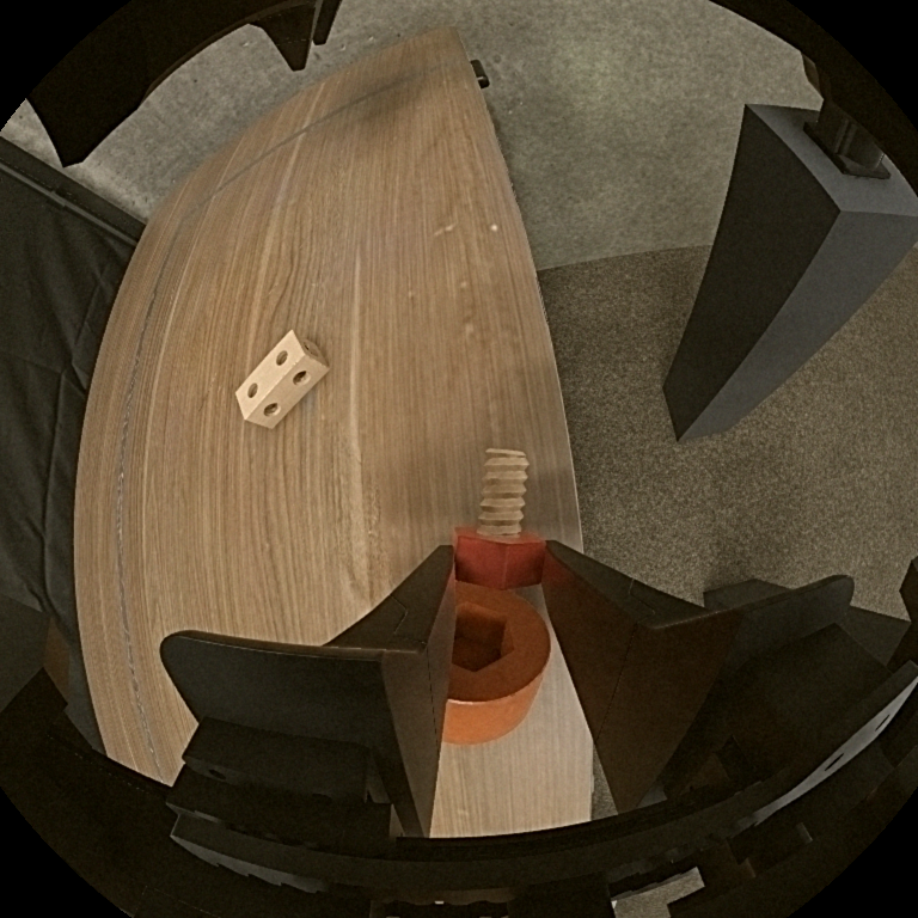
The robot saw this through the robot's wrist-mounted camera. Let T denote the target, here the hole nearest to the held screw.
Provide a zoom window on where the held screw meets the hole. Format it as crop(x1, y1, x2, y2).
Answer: crop(210, 330, 620, 740)
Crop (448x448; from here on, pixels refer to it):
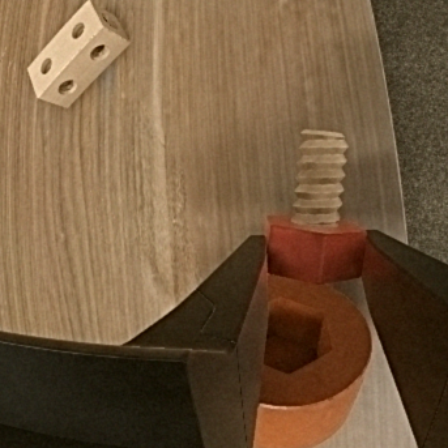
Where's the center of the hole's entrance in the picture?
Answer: (284, 332)
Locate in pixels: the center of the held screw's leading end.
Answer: (309, 268)
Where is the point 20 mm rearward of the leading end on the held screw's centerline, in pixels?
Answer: (318, 192)
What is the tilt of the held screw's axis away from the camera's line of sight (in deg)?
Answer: 74
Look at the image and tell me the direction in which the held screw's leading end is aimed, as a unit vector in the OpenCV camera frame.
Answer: [-0.10, 0.99, -0.01]
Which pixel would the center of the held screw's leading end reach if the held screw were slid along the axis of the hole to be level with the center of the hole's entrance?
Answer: (297, 347)
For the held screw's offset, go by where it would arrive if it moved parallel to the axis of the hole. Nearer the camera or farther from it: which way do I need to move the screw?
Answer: Farther from it.
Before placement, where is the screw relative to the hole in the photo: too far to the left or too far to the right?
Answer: It's too far to the right.
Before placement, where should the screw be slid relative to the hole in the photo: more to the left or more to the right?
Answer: It should be slid more to the left.
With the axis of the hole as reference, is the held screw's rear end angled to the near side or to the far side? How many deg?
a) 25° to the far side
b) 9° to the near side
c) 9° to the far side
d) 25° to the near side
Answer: a
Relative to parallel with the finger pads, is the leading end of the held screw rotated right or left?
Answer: left
